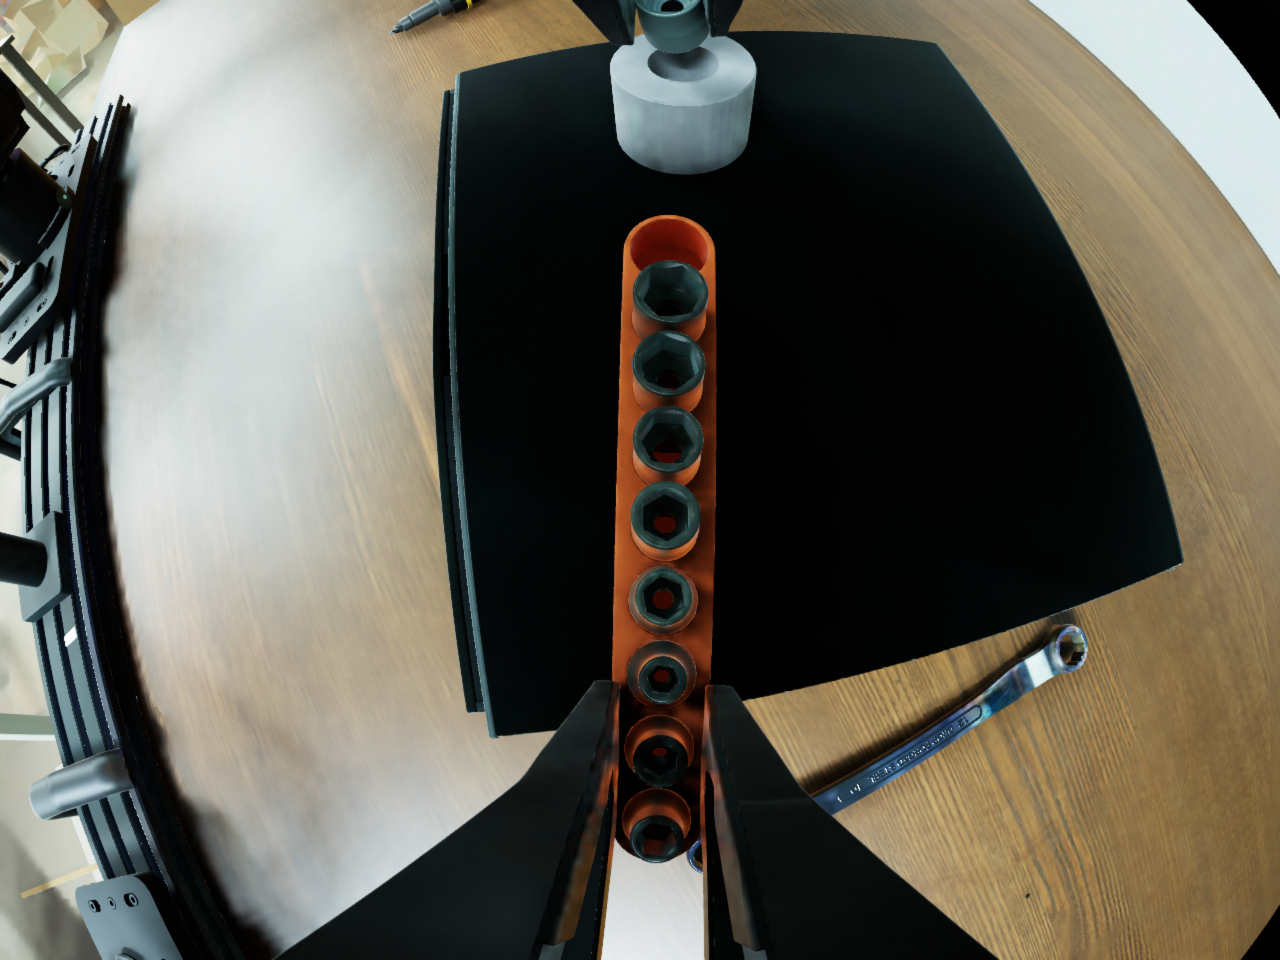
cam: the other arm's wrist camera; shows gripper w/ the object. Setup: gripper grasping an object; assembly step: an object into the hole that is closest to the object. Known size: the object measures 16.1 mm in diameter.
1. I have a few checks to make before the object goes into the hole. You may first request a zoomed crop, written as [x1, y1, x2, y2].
[610, 0, 750, 140]
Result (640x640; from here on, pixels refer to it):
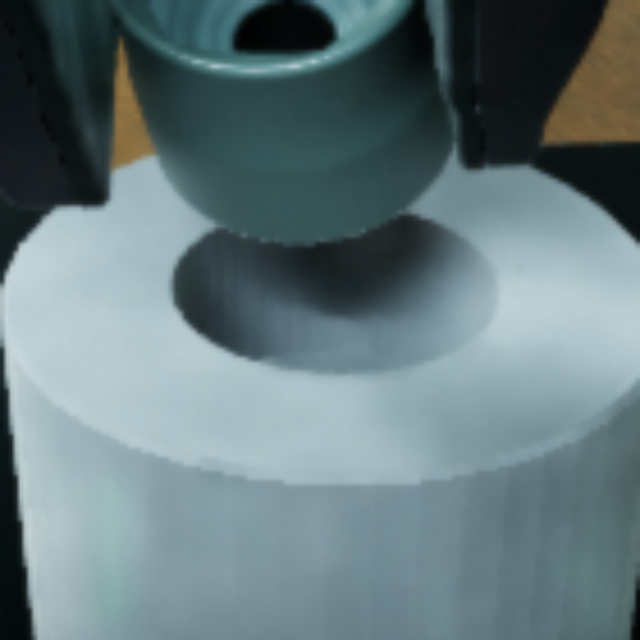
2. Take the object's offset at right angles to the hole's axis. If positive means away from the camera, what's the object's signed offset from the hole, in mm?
-0.7 mm
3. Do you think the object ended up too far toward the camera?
Yes
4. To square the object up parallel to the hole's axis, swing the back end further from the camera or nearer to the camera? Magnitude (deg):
further, 30°
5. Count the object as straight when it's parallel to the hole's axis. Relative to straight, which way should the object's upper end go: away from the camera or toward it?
Its upper end should go away from the camera.
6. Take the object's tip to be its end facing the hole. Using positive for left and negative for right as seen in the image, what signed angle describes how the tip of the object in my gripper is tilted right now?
-6°
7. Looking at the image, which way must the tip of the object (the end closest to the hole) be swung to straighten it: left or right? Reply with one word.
left
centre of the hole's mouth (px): (335, 284)
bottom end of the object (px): (305, 125)
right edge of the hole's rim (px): (500, 290)
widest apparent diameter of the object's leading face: 304 px
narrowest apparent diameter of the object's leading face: 241 px
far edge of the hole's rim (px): (335, 202)
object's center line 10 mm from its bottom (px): (284, 36)
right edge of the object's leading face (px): (458, 123)
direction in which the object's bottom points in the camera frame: [0.16, -0.25, 0.96]
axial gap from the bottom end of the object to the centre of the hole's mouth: 11.6 mm
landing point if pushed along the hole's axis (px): (305, 291)
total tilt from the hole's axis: 30°
